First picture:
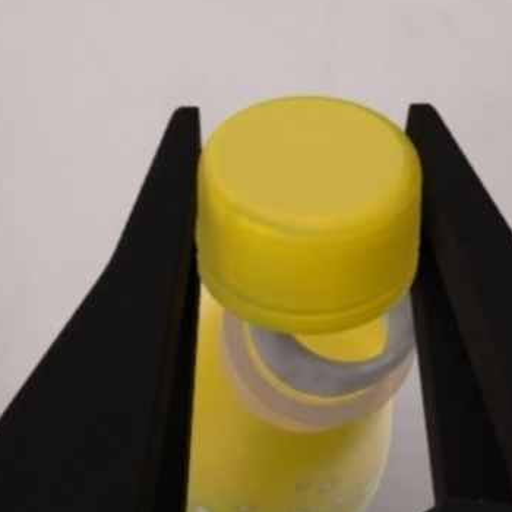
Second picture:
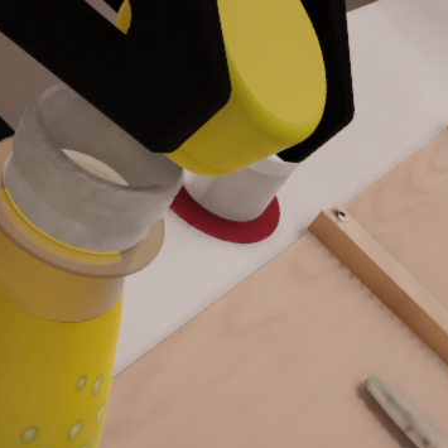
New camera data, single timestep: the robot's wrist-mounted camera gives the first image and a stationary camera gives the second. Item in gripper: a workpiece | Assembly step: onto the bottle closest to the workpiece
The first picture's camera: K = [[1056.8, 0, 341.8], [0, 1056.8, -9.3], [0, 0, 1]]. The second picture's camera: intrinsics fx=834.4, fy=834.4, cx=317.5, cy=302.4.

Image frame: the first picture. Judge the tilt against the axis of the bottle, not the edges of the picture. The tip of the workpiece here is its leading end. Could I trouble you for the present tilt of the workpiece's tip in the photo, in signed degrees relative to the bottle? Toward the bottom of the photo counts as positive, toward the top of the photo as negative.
+26°
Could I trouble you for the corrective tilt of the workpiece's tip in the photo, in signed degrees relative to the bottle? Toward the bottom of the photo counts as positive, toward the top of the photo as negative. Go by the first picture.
-26°
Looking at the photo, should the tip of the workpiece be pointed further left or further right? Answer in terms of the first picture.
It should be pointed further left.
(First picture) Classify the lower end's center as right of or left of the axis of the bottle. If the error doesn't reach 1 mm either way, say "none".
Left
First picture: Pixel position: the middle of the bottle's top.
(344, 288)
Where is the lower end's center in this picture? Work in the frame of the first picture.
(306, 254)
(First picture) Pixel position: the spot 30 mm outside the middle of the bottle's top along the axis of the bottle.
(399, 212)
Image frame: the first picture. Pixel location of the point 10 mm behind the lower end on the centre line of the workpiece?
(309, 199)
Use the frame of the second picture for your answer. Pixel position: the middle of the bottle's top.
(112, 136)
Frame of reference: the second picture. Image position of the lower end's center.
(186, 83)
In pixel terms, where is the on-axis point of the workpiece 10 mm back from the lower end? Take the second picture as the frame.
(234, 61)
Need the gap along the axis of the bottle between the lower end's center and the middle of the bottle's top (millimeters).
11.9
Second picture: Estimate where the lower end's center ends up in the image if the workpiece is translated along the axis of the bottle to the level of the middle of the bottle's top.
(155, 137)
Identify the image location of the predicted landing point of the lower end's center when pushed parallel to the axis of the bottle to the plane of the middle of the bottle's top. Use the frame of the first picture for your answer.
(290, 282)
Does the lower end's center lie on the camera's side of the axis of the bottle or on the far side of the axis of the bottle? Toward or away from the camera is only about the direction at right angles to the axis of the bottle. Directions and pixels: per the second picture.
Far side
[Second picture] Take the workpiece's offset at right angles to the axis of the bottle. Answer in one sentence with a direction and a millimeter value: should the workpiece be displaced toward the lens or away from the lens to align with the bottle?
It should be displaced 5.9 mm toward the lens.
